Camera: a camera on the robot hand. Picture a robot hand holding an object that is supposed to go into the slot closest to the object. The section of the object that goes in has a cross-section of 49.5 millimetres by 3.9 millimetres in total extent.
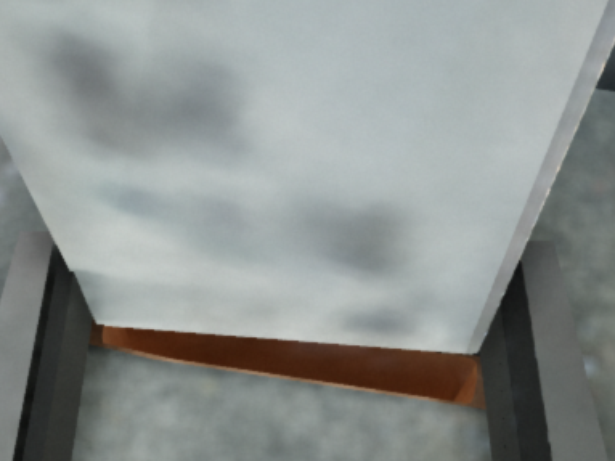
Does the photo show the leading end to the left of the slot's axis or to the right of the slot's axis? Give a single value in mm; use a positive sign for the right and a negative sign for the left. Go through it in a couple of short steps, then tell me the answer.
Leading end at [287, 331], slot at [288, 352]
Gap along the axis ≈ 11.5 mm
Pushed straight in, it lands at [284, 363]
Its miss has a component of 3.2 px to the left
Scale that way ≈ 7.13 px/mm
Offset = 3.2 / 7.13 = 0.4 mm
Answer: -0.4
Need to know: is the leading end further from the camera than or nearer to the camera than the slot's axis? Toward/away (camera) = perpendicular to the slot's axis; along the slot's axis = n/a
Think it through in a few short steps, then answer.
Leading end at [287, 331], slot at [288, 352]
Gap along the axis ≈ 11.5 mm
Pushed straight in, it lands at [284, 363]
Its miss has a component of 11.1 px nearer to the camera
Scale that way ≈ 6.67 px/mm
Offset = 11.1 / 6.67 = 1.7 mm
Answer: Nearer
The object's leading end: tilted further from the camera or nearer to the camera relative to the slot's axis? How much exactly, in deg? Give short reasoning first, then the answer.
Leading end at [287, 331]
50 mm back along its center line: [270, 67]
If it were straight, that would be at [306, 78]
The difference has a component of 8.3 px further from the camera
At about 10.08 px/mm, that's 8.3 / 10.08 = 0.8 mm
Its back end leans asin(0.8 / 50) = 1° that way, so its leading end points nearer to the camera
Answer: Nearer, 1°
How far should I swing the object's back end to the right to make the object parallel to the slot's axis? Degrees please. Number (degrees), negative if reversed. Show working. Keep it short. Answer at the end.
Leading end at [287, 331]
50 mm back along its center line: [270, 67]
If it were straight, that would be at [306, 78]
The difference has a component of 36.9 px to the left
At about 12.8 px/mm, that's 36.9 / 12.8 = 2.9 mm
Its back end leans asin(2.9 / 50) = 3° that way, so its leading end points to the right
Answer: +3
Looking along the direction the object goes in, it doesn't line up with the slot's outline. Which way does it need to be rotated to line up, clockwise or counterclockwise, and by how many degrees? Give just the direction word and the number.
clockwise 3
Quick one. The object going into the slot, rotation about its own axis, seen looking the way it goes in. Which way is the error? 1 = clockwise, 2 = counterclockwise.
2
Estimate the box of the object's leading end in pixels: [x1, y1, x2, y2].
[98, 307, 480, 356]
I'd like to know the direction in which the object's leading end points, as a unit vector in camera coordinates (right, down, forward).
[0.02, 0.47, 0.88]
